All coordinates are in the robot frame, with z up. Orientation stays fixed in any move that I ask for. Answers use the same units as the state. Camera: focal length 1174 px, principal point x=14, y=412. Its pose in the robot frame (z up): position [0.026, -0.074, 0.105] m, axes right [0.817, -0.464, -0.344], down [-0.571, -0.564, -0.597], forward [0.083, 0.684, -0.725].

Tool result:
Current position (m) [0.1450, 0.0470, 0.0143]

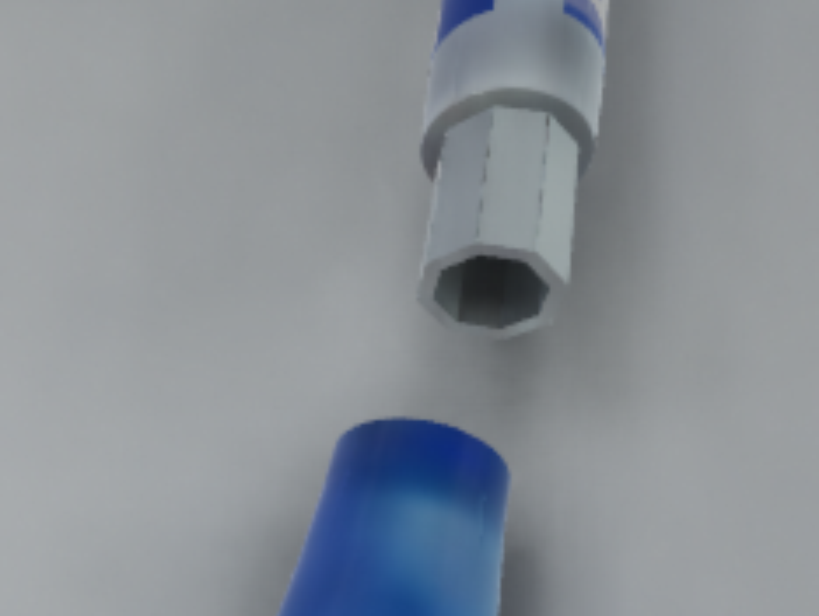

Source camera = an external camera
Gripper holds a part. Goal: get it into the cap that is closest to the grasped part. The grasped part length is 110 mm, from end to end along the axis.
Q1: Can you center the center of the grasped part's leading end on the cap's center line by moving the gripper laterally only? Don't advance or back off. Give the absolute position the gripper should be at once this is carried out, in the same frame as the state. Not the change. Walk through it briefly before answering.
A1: Now at [0.1450, 0.0470, 0.0143]
Move by [-0.0030, 0.0037, -0.0095]
x: 0.1450 - 0.0030 = 0.1420
y: 0.0470 + 0.0037 = 0.0507
z: 0.0143 - 0.0095 = 0.0048
Answer: [0.1420, 0.0507, 0.0048]

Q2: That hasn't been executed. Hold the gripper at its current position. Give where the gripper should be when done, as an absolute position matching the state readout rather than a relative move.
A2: [0.1450, 0.0470, 0.0143]
